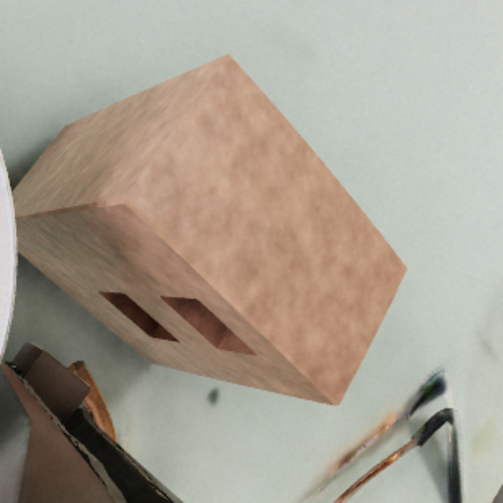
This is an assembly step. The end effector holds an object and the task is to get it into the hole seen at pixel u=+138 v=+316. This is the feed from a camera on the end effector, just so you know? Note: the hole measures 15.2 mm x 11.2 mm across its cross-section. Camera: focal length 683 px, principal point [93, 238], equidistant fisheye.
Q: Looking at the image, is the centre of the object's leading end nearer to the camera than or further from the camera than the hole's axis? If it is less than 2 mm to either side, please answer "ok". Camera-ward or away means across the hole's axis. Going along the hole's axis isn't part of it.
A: nearer
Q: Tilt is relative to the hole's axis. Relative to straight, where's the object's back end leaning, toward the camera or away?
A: It's leaning away from the camera.
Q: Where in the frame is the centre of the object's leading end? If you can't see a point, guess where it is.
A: [59, 363]
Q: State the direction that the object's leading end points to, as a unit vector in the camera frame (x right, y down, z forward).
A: [0.59, -0.77, 0.23]
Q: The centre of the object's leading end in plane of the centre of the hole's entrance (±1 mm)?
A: no
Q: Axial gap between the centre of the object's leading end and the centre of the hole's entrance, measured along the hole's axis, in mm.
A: 16 mm
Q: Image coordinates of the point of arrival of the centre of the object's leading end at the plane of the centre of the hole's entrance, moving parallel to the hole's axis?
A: [110, 290]
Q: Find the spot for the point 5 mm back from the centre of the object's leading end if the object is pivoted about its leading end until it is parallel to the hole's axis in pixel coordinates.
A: [43, 386]
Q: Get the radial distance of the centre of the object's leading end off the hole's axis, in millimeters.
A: 8 mm
